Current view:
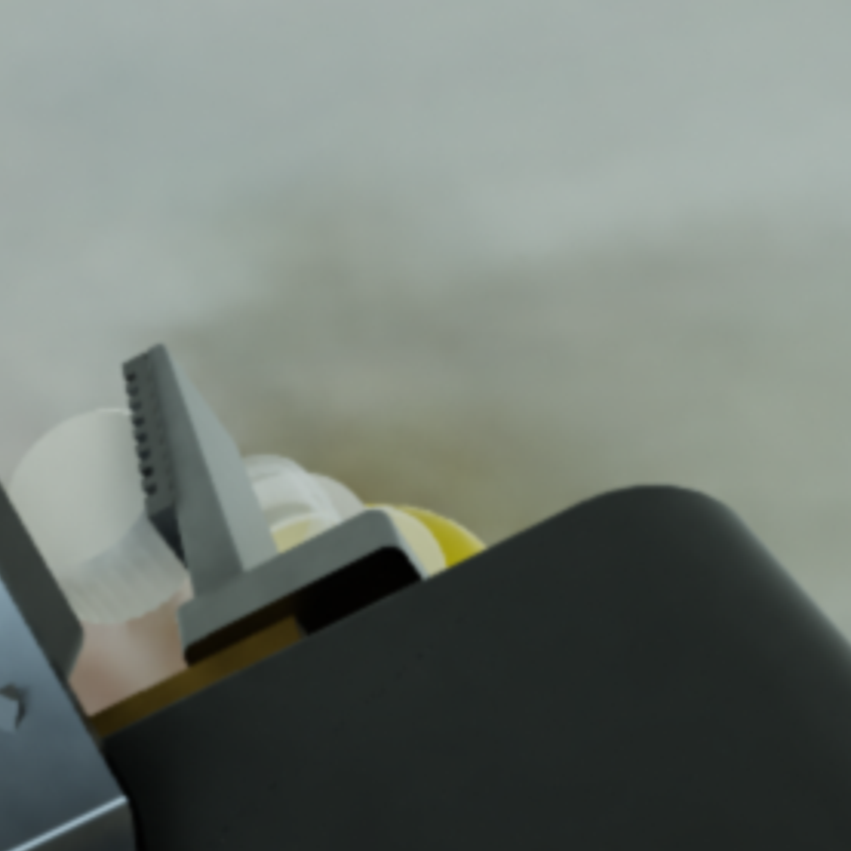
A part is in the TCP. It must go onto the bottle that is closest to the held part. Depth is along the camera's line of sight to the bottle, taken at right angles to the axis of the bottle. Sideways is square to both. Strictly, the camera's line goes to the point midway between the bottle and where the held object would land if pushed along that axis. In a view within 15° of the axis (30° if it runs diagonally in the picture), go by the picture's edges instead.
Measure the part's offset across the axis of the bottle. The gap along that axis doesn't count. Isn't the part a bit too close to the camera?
Yes

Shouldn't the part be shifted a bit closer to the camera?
No

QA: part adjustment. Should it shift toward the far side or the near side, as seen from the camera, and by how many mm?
Far side, 3 mm

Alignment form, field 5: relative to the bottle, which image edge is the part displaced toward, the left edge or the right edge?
Left edge
